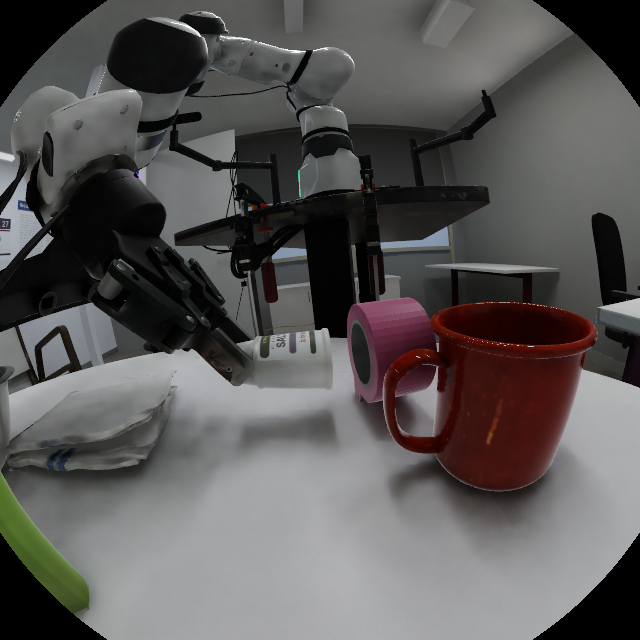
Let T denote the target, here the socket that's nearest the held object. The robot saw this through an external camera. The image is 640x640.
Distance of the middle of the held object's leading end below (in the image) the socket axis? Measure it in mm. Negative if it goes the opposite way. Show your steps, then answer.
Leading end at (329, 358), socket at (359, 354)
Gap along the axis ≈ 22.7 mm
Pushed straight in, it lands at (360, 353)
Its miss has a component of 0.1 px up in the image
Scale that way ≈ 1.37 px/mm
Offset = 0.1 / 1.37 = 0.1 mm
Final answer: -0.1
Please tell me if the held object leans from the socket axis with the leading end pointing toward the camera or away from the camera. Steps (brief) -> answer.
If it were straight, the held object would be seen about 81° from end-on
It's seen about 86° from end-on
Its back end leans 86 - 81 = 5° away from the camera, so its leading end points toward the camera
Final answer: toward
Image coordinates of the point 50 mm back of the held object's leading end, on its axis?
(260, 363)
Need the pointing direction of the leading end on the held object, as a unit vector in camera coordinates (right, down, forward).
[1.00, -0.07, 0.05]
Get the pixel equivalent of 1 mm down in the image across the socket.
1.4
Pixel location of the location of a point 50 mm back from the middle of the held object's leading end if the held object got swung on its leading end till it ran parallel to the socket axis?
(260, 369)
